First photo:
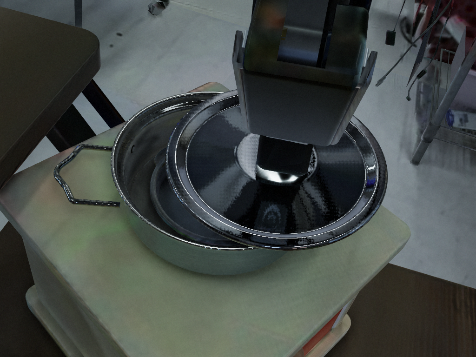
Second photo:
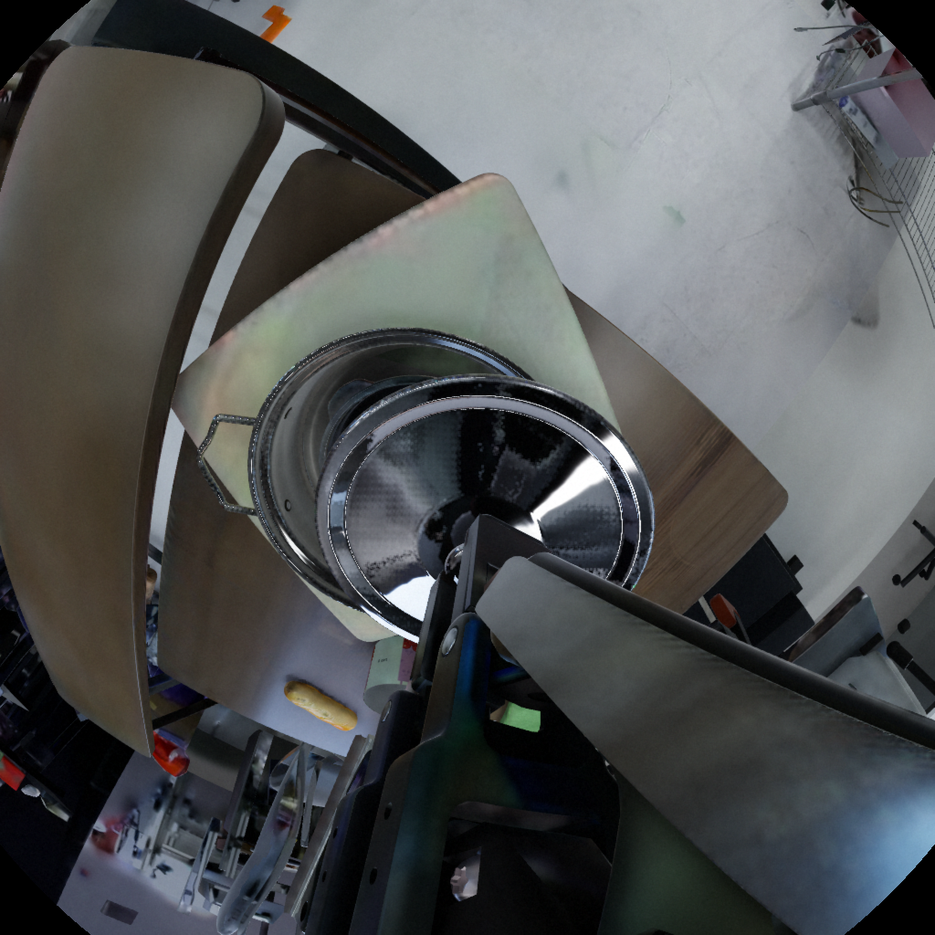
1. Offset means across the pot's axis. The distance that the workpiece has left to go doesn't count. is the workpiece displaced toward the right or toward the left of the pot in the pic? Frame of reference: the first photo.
toward the right
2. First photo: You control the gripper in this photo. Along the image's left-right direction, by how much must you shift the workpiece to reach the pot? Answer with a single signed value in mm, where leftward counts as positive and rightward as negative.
+23.4 mm
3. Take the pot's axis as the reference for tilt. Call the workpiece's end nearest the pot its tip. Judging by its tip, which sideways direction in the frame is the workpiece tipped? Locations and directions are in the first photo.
Right
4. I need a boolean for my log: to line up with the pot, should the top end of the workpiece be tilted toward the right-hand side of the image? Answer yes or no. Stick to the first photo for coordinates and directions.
yes
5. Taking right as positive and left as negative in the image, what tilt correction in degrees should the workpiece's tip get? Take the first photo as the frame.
-4°
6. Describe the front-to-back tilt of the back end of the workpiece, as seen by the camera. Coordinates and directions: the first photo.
Leaning toward the camera
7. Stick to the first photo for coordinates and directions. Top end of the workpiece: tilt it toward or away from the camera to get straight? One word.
away
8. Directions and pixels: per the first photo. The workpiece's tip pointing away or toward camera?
away
